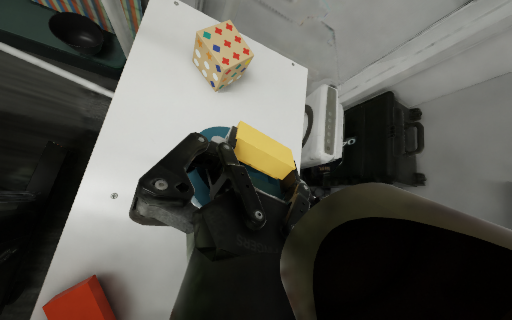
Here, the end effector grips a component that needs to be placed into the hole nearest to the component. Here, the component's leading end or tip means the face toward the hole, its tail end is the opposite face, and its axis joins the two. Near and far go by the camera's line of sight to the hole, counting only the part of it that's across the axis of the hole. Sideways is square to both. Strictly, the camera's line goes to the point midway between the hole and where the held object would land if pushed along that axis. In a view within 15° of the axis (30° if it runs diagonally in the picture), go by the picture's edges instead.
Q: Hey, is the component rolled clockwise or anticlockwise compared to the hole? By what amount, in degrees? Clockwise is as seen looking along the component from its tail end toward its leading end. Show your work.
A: Across its leading end, its midline runs from x=229, y=147 to x=277, y=171
Matched to the hole, that would run from x=229, y=149 to x=277, y=169
So it's rolled about 6° clockwise
Answer: 6 deg clockwise
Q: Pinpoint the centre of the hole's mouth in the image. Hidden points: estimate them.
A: x=250, y=165
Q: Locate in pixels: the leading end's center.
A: x=254, y=160
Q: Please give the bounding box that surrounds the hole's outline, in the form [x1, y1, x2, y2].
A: [221, 143, 278, 186]
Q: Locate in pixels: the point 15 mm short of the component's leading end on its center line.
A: x=262, y=150
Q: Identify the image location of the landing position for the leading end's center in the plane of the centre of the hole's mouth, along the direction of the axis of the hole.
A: x=251, y=164
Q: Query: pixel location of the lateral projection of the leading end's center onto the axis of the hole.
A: x=254, y=160
